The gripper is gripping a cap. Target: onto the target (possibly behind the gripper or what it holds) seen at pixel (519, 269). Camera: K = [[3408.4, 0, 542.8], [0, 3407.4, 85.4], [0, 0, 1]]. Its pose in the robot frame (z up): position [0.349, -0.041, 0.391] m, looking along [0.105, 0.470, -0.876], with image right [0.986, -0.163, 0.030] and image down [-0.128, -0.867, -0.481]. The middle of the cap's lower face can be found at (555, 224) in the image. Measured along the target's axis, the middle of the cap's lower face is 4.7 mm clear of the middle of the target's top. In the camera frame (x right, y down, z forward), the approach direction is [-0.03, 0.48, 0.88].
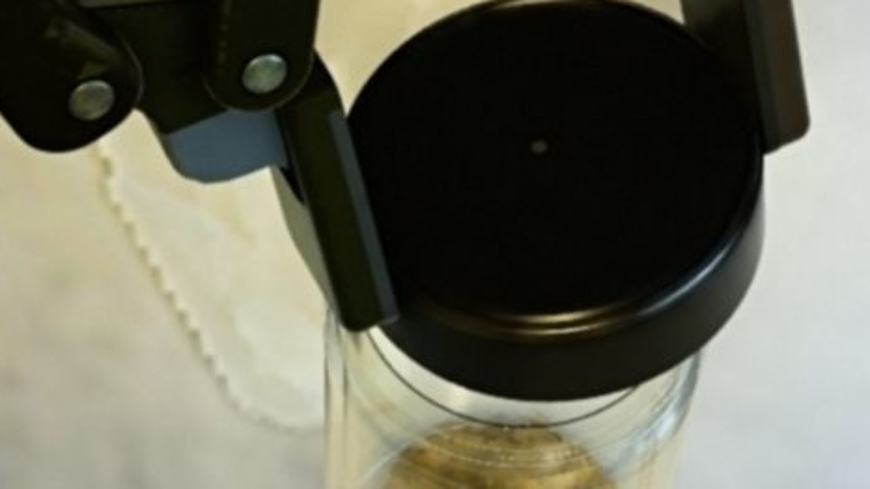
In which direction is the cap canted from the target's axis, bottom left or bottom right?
Right
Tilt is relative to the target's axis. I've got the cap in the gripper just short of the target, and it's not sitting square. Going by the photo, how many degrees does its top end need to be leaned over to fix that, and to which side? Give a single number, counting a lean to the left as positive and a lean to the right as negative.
-6°
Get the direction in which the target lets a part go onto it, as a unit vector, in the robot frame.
[0.00, 0.00, -1.00]
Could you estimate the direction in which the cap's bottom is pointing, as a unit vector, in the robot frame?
[0.08, -0.14, -0.99]
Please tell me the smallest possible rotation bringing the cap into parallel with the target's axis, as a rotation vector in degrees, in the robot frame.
[8, 5, 0]
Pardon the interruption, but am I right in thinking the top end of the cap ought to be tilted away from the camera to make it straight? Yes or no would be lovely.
No
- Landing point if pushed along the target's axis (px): (553, 241)
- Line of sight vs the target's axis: 26 degrees
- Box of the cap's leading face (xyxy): [347, 56, 765, 403]
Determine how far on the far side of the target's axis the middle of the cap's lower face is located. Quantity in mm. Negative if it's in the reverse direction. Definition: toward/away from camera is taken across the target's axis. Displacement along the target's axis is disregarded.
4.0
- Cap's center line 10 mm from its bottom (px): (549, 177)
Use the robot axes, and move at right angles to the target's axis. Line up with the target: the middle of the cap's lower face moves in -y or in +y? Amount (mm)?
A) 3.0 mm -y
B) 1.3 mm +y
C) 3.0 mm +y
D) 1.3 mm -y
A
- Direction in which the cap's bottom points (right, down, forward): [0.07, 0.59, 0.81]
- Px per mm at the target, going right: 8.3
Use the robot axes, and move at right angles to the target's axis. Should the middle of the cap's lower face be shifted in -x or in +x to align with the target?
-x
